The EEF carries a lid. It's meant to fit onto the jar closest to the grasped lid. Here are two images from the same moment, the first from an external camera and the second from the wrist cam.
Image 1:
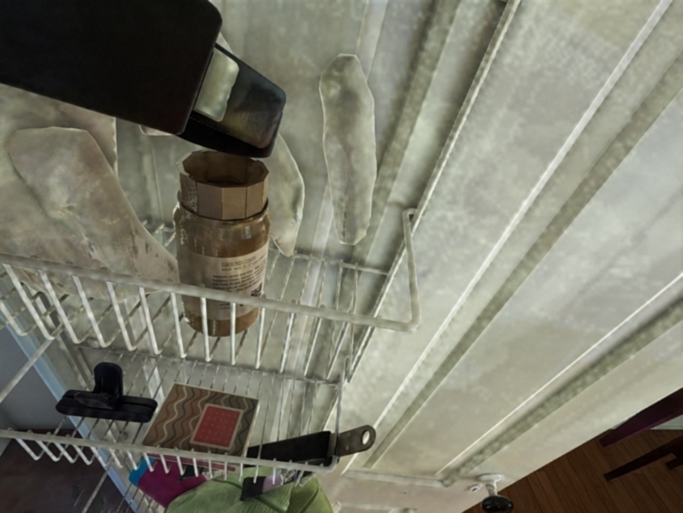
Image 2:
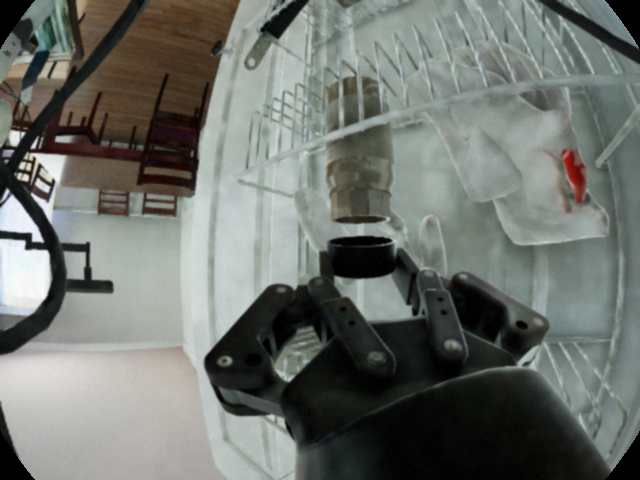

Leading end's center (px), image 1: [219, 137]
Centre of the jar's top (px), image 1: [224, 166]
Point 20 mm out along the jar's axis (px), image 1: [225, 121]
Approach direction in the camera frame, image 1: [-0.23, 0.76, 0.60]
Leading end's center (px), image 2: [361, 240]
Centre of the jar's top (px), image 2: [360, 220]
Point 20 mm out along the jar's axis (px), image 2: [361, 251]
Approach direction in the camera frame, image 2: [0.00, -1.00, 0.07]
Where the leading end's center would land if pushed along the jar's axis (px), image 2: [360, 219]
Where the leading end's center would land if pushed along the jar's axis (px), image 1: [219, 167]
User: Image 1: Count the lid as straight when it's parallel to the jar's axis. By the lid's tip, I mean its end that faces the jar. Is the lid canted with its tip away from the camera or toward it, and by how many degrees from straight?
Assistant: Tip toward the camera, 8°
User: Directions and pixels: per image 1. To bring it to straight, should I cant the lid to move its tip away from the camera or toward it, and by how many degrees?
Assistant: Tip away from the camera, 8°
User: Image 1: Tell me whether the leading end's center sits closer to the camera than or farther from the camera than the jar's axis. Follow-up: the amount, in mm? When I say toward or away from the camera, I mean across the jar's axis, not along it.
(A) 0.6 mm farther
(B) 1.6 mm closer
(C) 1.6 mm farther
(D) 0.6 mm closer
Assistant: B
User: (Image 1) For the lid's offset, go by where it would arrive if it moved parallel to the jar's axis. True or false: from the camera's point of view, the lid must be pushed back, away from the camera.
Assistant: True
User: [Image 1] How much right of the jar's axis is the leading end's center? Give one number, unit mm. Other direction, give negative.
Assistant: -2.0
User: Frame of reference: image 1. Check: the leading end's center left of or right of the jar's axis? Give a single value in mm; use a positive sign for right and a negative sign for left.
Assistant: -2.0
